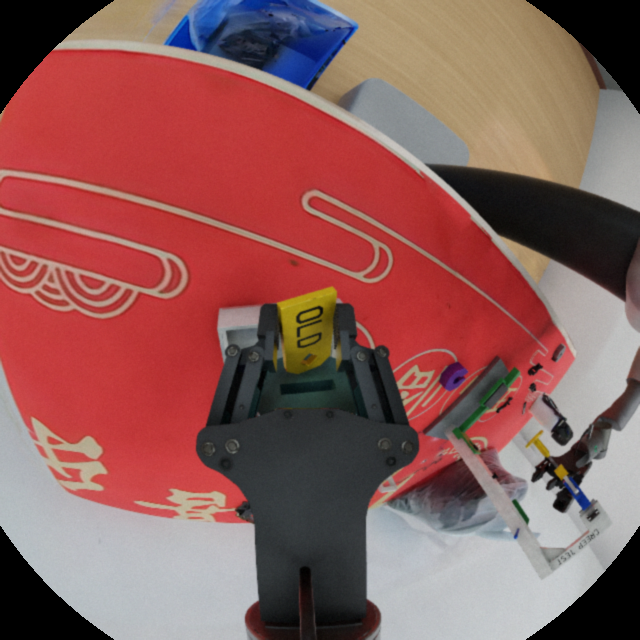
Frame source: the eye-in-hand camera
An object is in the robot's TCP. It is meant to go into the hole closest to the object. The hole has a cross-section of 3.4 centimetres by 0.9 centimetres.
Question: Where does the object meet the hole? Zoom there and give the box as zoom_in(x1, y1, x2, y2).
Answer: zoom_in(210, 260, 400, 450)
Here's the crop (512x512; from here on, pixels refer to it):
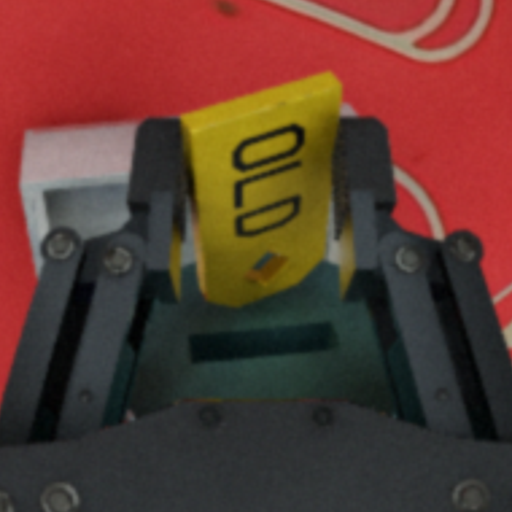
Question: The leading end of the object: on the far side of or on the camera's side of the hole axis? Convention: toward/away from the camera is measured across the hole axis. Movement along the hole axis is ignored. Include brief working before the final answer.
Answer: Leading end at [263, 288], hole at [263, 342]
Gap along the axis ≈ 4.3 mm
Pushed straight in, it lands at [262, 301]
Its miss has a component of 40.7 px away from the camera
Scale that way ≈ 2.93 px/mm
Offset = 40.7 / 2.93 = 13.9 mm
So: far side
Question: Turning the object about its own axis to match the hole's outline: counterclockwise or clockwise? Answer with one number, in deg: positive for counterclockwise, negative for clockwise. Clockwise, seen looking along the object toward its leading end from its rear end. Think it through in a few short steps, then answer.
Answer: Across its leading end, its midline runs from [226, 302] to [298, 274]
Matched to the hole, that would run from [223, 292] to [302, 283]
So it's rolled about 17° counterclockwise
So: -17
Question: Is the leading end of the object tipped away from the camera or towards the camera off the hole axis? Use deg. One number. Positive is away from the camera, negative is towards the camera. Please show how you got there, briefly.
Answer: Leading end at [263, 288]
50 mm back along its center line: [263, 136]
If it were straight, that would be at [264, 99]
The difference has a component of 29.2 px towards the camera
At about 2.39 px/mm, that's 29.2 / 2.39 = 12.2 mm
Its rear end leans asin(12.2 / 50) = 14° that way, so its leading end points away from the camera
So: 14
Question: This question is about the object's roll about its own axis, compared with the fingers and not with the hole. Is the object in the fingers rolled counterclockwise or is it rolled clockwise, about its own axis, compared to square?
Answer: counterclockwise
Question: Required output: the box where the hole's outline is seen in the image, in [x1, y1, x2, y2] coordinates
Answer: [187, 321, 340, 363]
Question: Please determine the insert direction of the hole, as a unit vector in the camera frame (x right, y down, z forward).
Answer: [-0.03, 0.86, 0.52]
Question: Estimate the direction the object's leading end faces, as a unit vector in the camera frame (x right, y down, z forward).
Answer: [-0.04, 0.70, 0.71]
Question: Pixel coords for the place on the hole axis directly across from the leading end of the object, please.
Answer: [263, 329]
